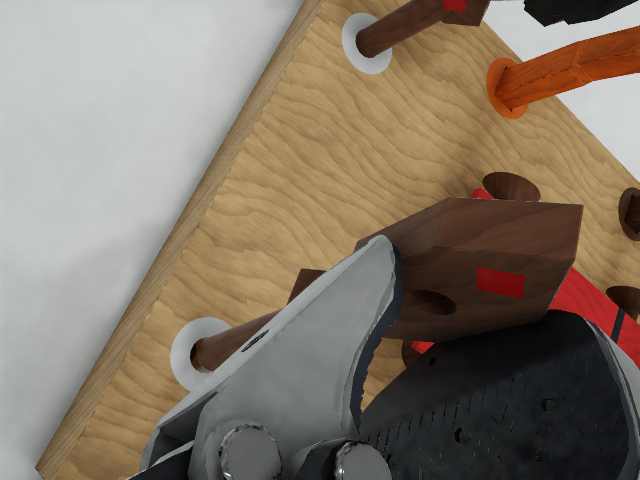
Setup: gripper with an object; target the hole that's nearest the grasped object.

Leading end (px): (210, 355)
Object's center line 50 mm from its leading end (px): (285, 330)
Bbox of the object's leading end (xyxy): [196, 340, 224, 370]
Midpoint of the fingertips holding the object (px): (418, 276)
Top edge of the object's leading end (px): (212, 340)
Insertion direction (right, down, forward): [-0.53, 0.08, 0.84]
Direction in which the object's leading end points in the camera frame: [-0.52, 0.27, 0.81]
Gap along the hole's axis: 2 mm
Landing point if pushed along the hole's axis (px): (208, 355)

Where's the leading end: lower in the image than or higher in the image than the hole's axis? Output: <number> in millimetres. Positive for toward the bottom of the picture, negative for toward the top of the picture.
0
